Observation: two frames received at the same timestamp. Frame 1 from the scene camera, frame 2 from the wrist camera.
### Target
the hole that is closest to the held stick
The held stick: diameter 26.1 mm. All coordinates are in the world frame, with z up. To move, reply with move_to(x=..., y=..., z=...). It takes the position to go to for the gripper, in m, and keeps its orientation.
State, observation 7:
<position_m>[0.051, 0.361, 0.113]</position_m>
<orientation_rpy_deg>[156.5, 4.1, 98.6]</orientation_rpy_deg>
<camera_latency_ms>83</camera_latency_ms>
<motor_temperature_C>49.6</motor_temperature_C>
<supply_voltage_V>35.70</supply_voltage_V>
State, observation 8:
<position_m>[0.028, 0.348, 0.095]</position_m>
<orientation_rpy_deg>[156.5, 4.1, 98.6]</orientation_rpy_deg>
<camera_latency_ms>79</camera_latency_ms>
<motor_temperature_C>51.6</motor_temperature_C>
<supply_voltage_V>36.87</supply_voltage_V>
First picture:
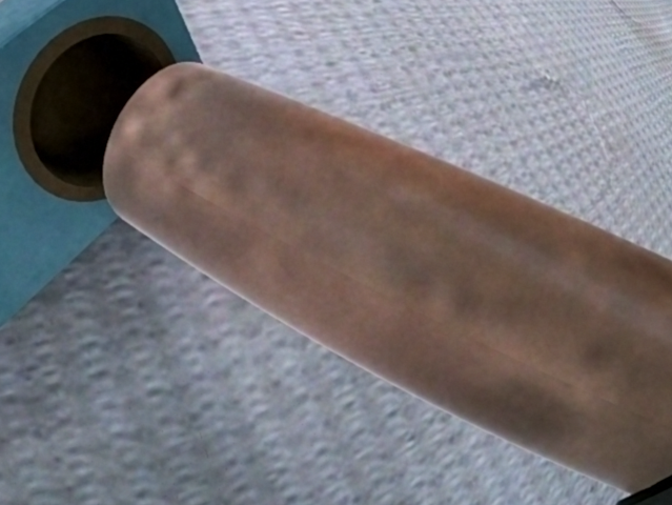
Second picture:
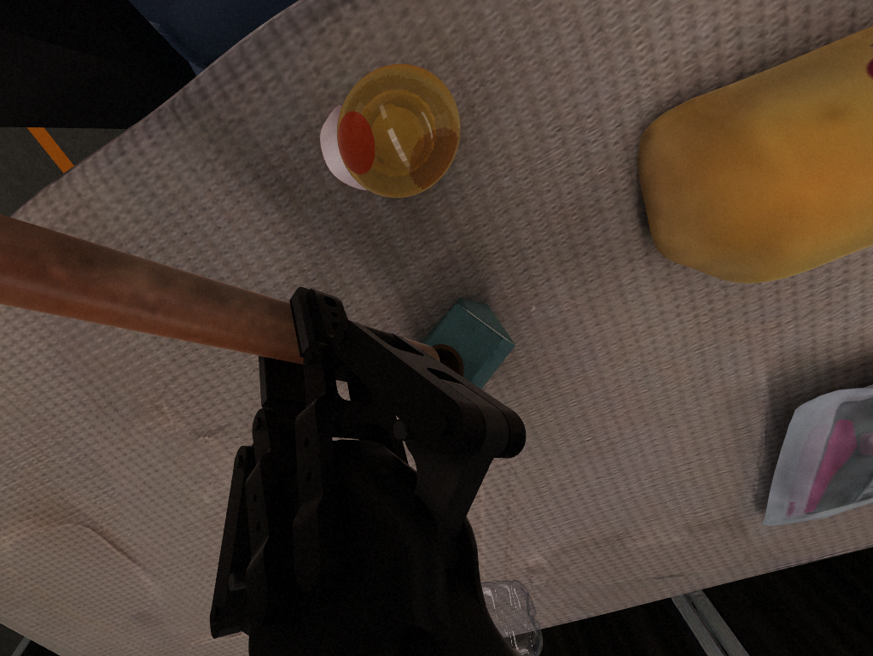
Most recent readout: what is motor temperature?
51.6 C

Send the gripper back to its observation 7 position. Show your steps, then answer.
Now at [0.028, 0.348, 0.095]
Move by [0.023, 0.013, 0.018]
x: 0.028 + 0.023 = 0.051
y: 0.348 + 0.013 = 0.361
z: 0.095 + 0.018 = 0.113
Final answer: move_to(x=0.051, y=0.361, z=0.113)
